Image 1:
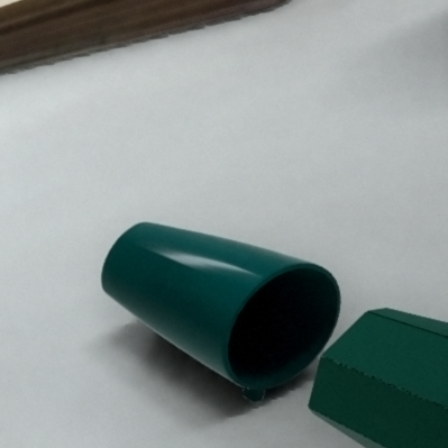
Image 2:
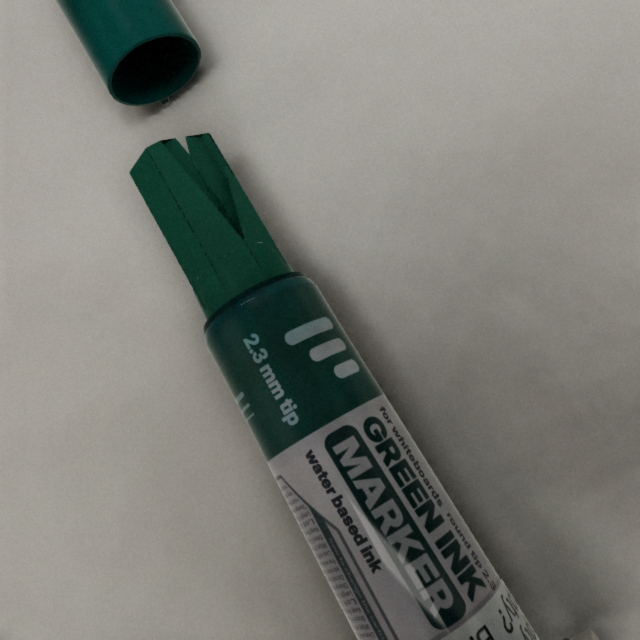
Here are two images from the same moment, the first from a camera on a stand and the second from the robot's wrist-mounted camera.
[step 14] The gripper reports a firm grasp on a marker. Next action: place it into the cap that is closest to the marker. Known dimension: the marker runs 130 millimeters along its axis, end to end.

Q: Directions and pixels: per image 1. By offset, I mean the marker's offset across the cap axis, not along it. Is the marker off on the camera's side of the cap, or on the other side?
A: the camera's side
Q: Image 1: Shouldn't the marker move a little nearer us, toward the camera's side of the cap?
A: No
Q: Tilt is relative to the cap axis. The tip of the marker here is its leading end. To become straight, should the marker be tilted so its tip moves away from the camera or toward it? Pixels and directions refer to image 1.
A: It should be tilted so its tip moves toward the camera.
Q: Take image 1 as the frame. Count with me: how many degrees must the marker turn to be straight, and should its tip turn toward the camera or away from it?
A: 2.2 degrees, toward the camera.
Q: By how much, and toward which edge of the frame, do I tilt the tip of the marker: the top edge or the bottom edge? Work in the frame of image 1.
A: 2.1° toward the top edge
